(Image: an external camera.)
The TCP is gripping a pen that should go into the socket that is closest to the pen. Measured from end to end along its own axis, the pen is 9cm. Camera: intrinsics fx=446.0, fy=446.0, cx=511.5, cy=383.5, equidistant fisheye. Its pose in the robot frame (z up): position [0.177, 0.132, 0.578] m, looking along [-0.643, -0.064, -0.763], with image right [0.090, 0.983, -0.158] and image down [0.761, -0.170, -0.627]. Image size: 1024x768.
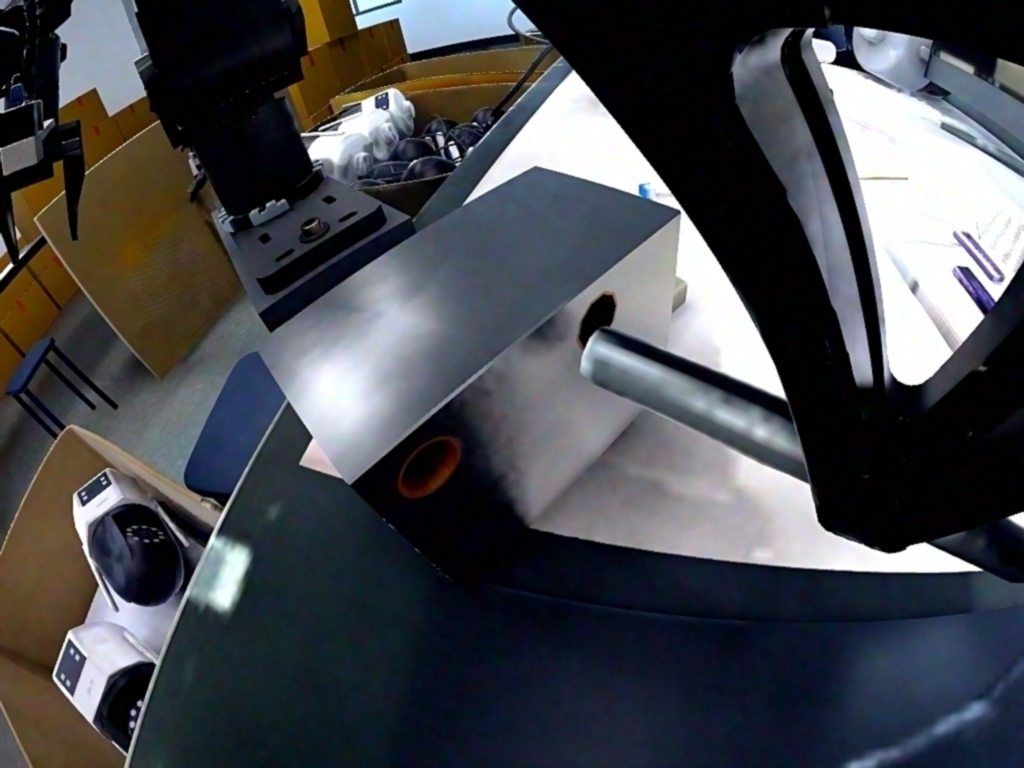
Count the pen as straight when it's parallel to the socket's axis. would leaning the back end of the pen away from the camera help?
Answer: no

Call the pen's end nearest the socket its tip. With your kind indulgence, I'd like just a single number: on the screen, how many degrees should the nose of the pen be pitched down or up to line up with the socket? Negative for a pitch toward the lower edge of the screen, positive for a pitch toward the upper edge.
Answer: +7°

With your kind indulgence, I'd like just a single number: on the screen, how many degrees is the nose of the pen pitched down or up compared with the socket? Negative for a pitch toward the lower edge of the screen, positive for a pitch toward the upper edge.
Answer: -7°

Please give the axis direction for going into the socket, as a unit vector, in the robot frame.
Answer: [-0.78, -0.63, 0.00]

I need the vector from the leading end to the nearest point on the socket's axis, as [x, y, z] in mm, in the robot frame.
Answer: [-4.6, 5.7, -1.3]

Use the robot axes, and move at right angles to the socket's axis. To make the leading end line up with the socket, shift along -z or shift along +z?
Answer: -z

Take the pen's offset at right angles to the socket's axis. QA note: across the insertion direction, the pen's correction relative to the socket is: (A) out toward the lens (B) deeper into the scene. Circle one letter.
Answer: B

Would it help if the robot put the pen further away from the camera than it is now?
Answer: Yes

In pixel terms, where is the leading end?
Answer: (595, 352)

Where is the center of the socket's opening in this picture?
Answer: (598, 321)

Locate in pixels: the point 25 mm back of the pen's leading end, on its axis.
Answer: (737, 414)

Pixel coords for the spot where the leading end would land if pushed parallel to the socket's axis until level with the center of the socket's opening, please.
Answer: (571, 338)

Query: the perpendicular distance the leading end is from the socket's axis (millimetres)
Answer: 7.4
